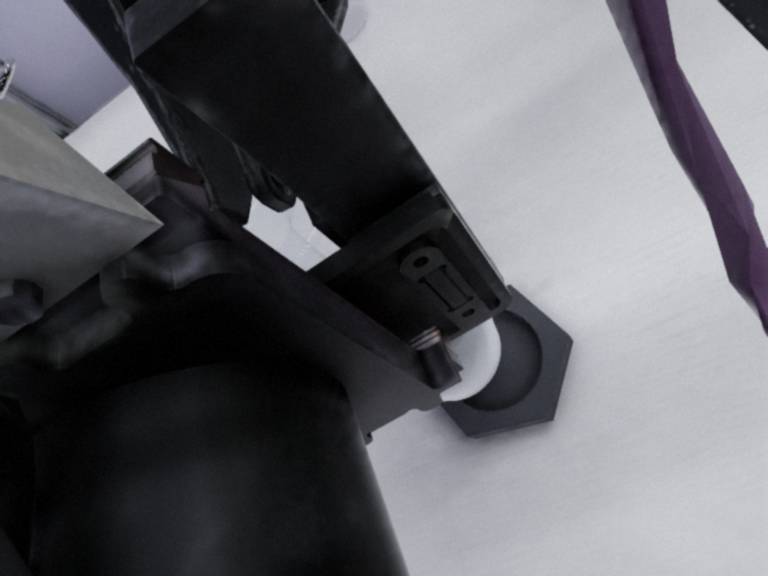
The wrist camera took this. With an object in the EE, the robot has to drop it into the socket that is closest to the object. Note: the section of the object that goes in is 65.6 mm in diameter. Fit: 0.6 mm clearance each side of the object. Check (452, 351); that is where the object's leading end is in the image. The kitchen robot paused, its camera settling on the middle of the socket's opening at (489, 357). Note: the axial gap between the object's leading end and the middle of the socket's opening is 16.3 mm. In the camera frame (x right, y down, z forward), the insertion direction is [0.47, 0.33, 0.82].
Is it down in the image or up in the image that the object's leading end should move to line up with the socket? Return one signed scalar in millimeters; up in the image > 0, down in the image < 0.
-2.8

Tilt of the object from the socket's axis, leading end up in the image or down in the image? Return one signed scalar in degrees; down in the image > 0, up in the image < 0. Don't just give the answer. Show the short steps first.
Leading end at (452, 351)
50 mm back along its center line: (421, 330)
If it were straight, that would be at (420, 330)
The difference has a component of 0.5 px down in the image
At about 1.72 px/mm, that's 0.5 / 1.72 = 0.3 mm
Its rear end leans asin(0.3 / 50) = 0° that way
Final answer: 0

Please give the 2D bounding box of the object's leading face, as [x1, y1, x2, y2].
[408, 304, 501, 400]

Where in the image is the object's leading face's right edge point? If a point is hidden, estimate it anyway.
(501, 345)

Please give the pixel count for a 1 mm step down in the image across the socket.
1.5

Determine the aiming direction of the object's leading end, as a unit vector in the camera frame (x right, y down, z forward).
[0.46, 0.33, 0.82]

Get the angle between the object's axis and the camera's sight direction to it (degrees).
25°

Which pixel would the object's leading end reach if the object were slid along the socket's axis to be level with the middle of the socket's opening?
(461, 357)

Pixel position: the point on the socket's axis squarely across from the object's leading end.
(481, 352)
